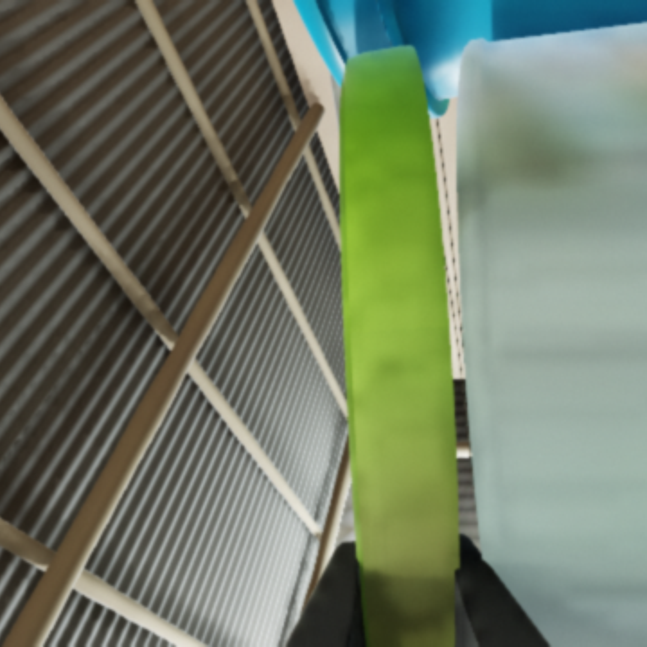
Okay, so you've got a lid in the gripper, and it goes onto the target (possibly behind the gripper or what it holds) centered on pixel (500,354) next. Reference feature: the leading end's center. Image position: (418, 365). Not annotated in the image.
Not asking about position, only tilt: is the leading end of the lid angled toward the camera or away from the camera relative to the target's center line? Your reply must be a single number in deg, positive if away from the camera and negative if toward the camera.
15
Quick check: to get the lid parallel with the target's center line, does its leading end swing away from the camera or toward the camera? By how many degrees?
toward, 15°
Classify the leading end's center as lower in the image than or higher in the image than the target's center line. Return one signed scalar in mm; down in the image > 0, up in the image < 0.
1.4
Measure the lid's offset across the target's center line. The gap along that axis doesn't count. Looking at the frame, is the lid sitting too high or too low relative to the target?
Too low
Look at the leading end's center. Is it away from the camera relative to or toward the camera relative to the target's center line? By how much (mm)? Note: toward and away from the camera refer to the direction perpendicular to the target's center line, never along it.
Hard to tell from this view: somewhere between 23.0 mm toward and 4.0 mm away. I'd look again from closer, or from another side.
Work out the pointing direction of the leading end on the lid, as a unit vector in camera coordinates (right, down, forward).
[1.00, -0.05, 0.07]
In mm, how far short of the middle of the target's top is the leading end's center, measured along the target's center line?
19.5 mm
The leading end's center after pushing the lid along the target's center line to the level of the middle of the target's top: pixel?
(499, 360)
